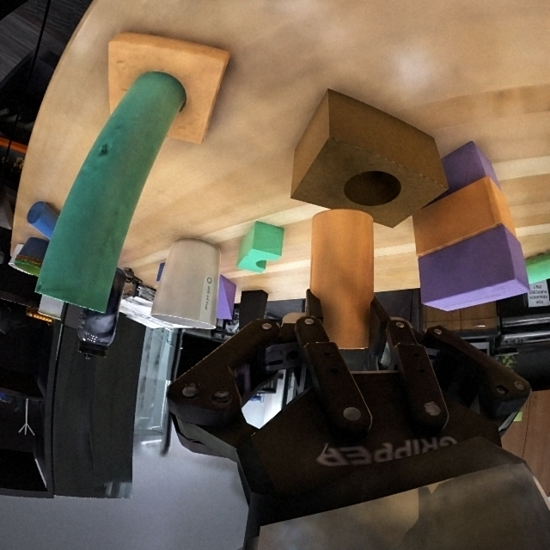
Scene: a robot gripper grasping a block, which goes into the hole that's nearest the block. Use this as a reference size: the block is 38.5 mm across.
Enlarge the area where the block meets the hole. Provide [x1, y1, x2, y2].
[140, 90, 470, 420]
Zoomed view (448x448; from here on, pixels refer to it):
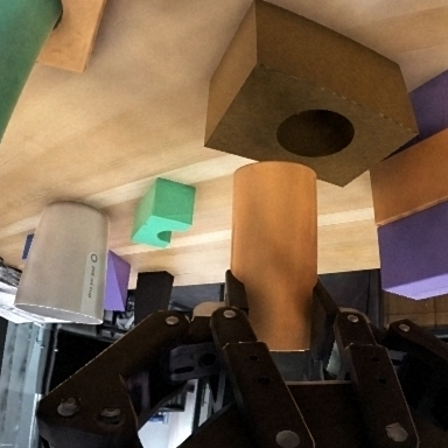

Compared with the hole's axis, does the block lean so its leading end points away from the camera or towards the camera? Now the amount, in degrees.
11.6° towards

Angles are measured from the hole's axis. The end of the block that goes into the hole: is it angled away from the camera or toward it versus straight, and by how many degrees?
Toward the camera, 11.6°

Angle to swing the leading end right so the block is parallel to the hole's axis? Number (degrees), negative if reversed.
-0.8
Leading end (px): (274, 175)
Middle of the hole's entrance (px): (315, 135)
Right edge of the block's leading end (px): (316, 175)
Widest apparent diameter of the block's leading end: 83 px
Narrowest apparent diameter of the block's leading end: 28 px
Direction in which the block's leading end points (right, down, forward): [0.06, -0.99, 0.13]
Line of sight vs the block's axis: 70.8°
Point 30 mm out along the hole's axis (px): (319, 188)
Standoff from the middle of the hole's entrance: 25 mm
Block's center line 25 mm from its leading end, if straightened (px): (274, 226)
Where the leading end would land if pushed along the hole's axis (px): (273, 131)
